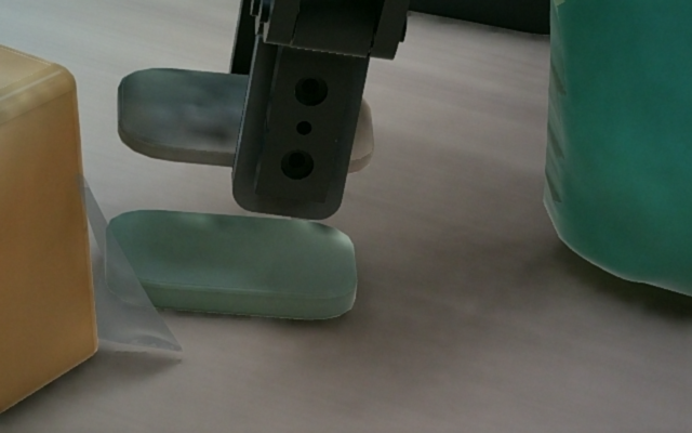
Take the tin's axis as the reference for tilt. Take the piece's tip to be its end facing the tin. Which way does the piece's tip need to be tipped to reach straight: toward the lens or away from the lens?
Toward the lens, by 4°.
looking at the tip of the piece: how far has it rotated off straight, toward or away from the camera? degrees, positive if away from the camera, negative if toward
+4°
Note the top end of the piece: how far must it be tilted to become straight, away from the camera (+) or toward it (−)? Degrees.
4°
